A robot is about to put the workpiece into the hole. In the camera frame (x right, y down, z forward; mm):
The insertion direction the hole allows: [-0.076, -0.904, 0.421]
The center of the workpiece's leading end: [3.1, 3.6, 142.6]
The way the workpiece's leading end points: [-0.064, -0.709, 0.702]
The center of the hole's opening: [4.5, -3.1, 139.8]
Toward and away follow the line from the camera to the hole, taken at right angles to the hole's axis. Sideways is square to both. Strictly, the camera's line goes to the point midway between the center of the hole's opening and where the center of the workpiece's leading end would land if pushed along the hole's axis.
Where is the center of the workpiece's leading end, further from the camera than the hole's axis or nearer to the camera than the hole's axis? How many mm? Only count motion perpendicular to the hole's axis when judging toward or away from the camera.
5 mm further

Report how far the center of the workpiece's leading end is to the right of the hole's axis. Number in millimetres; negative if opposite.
-2

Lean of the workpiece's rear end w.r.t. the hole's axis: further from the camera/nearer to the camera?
nearer

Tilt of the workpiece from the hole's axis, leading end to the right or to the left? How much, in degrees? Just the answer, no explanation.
1° left
